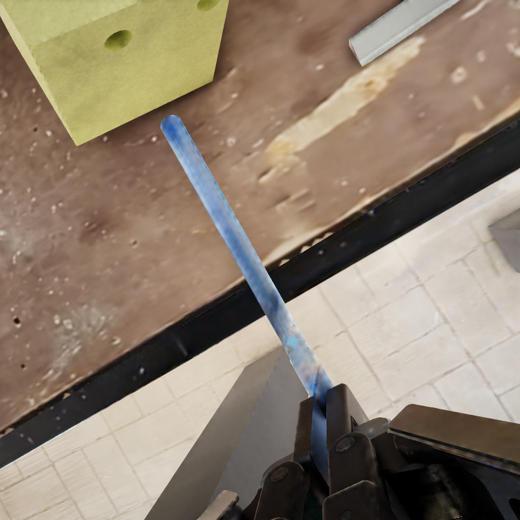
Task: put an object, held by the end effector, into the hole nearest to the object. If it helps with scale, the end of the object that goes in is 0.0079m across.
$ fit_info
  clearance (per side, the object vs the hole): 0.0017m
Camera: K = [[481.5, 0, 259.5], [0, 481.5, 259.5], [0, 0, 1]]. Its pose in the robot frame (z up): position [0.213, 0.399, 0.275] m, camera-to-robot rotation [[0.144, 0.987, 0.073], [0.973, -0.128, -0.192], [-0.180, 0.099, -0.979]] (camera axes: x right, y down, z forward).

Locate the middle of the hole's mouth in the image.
[118, 41]
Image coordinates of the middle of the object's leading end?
[168, 119]
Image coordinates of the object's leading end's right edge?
[177, 114]
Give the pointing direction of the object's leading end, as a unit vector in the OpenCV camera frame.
[-0.49, -0.87, 0.06]
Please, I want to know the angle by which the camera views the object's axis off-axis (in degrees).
67.2°
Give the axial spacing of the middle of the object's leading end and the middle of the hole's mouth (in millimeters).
32.2 mm
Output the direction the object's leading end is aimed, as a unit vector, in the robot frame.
[-0.92, -0.38, -0.06]
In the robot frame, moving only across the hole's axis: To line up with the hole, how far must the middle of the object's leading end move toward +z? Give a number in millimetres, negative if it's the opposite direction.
3.6
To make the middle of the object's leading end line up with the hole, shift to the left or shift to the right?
Left
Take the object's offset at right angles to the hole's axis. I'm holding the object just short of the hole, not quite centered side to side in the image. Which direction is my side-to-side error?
Rightward.
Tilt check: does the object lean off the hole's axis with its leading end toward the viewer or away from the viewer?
Away
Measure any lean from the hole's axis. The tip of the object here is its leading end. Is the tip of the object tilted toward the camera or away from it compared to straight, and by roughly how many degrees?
Away from the camera, 3.2°
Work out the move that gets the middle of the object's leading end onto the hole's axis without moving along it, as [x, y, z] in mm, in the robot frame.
[0.0, 0.0, 3.6]
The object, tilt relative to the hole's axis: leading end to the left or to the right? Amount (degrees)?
Right, 1.6°
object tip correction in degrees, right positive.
-1.6
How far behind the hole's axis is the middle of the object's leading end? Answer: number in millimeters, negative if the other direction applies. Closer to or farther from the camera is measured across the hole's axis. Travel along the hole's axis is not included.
3.5
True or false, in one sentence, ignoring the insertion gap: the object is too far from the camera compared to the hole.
True, it is too far from the camera.
